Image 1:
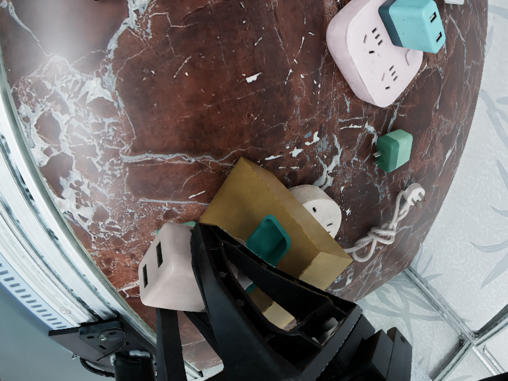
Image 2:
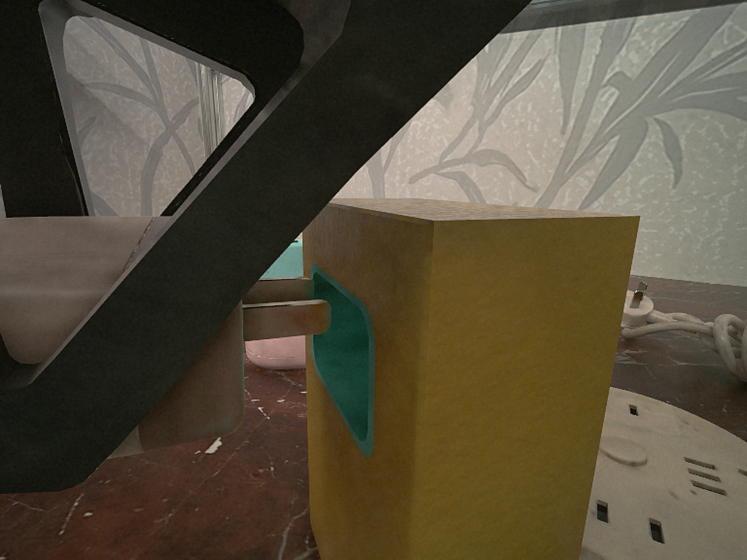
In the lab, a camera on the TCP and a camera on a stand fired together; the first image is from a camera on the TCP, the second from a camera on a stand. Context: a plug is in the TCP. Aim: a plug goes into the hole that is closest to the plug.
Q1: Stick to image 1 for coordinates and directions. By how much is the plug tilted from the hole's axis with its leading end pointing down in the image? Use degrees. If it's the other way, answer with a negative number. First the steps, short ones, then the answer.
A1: Leading end at (251, 279)
50 mm back along its center line: (173, 268)
If it were straight, that would be at (172, 266)
The difference has a component of 2.3 px down in the image
At about 2.09 px/mm, that's 2.3 / 2.09 = 1.1 mm
Its tail end leans asin(1.1 / 50) = 1° that way, so its leading end points up in the image
Answer: -1
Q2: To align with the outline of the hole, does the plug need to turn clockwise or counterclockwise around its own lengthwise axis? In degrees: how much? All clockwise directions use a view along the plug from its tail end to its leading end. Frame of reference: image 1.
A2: 7 degrees counterclockwise
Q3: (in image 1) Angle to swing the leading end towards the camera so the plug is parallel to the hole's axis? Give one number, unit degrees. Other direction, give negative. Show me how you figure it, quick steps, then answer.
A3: If it were straight, the plug would be seen about 48° from end-on
It's seen about 47° from end-on
Its tail end leans 48 - 47 = 1° towards the camera, so its leading end points away from the camera
Answer: 1
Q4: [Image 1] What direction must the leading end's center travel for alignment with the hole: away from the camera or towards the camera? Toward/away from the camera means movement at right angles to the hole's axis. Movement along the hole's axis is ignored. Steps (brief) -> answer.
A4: Image 1: leading end at (251, 279), hole at (257, 254)
Image 2: leading end at (321, 302), hole at (334, 345)
Let g be the gap along the axis, d the offset away from image 1's camera, and s the offset downward in image 1
s ≈ 16.0 mm
In image 1 it looks 0.3 mm out along the axis: 0.74 g + 0.67 d - 0.05 s = 0.3
In image 2 it looks -8.6 mm across the axis (down is positive): 0.96 d - 0.28 s = -8.6
Solving: g = 5.4 mm, d = -4.3 mm
Answer: away
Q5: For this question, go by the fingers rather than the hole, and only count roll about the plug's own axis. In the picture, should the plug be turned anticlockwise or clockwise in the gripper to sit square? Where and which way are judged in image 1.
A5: anticlockwise
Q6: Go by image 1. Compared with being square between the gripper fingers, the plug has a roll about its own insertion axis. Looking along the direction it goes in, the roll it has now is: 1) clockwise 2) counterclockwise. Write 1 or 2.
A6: 1
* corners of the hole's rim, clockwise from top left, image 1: (268, 215), (289, 244), (247, 292), (232, 261)
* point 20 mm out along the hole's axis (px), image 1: (232, 248)
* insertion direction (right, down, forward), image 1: [0.73, 0.33, 0.60]
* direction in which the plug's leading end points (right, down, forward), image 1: [0.72, 0.32, 0.62]
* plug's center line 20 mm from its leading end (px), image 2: (211, 310)
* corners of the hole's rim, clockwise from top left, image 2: (311, 267), (369, 316), (367, 455), (313, 362)
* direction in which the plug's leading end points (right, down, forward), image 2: [0.92, -0.05, 0.38]
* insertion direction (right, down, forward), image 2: [0.92, -0.08, 0.37]
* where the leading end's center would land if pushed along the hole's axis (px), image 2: (347, 299)
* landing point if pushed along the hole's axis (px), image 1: (258, 280)
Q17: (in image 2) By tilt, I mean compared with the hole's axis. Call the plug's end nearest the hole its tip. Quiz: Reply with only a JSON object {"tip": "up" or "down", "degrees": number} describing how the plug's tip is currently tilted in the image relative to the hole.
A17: {"tip": "down", "degrees": 2}
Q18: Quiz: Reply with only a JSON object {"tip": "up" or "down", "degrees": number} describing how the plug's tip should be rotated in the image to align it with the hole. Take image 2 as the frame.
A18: {"tip": "up", "degrees": 2}
